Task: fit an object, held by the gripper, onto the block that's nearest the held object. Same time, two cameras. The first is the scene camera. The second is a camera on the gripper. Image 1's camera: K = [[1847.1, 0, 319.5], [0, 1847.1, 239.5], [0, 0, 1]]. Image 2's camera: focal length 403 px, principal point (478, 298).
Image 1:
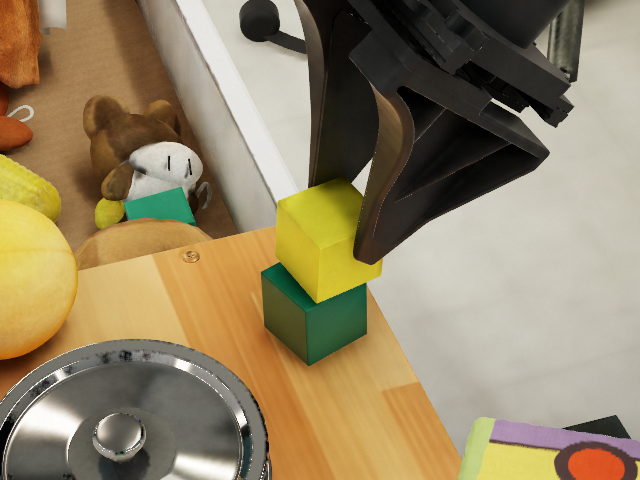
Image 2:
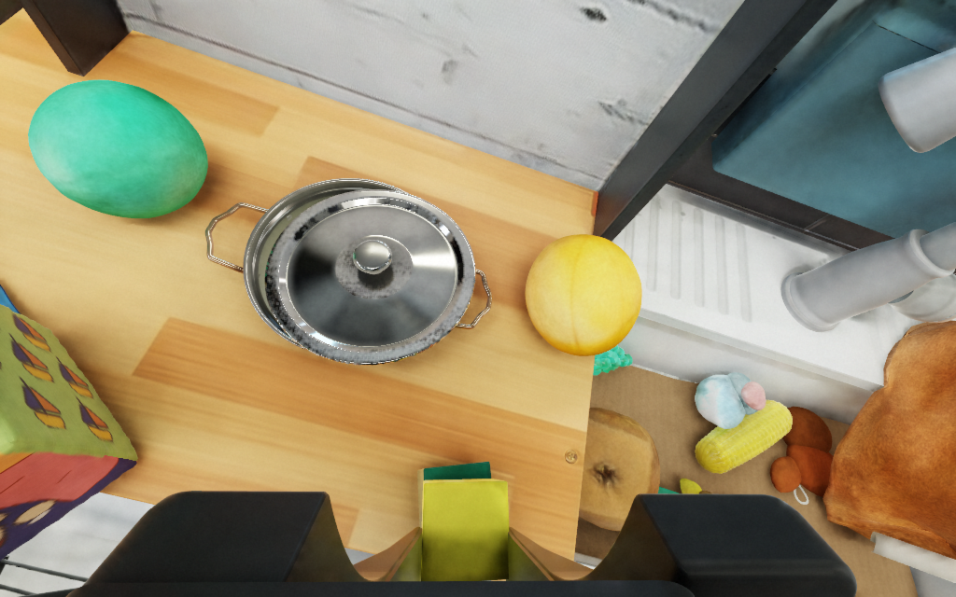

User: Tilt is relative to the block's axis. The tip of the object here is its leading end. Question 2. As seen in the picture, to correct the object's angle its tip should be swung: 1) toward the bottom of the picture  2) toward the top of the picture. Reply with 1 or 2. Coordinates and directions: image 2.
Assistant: 1

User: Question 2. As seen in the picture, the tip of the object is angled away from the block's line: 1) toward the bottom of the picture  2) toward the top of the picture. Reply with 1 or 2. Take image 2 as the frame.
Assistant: 2

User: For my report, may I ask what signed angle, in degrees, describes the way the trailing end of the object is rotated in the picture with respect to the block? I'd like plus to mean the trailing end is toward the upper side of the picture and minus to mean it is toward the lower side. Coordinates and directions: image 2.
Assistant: -1.9°

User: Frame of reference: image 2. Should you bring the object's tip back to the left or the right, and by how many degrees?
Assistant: The left, 4.8°

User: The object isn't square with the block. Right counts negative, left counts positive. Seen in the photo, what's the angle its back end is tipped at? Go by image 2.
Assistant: 4.8°

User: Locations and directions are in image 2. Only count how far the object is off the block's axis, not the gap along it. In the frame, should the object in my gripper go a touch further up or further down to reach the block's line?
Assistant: up

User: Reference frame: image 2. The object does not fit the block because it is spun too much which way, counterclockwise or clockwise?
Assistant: clockwise

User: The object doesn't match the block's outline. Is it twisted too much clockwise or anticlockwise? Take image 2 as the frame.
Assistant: clockwise

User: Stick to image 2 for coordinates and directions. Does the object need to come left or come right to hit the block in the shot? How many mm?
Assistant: Right, 0.9 mm

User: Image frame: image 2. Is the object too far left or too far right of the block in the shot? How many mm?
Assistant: Left, 0.9 mm
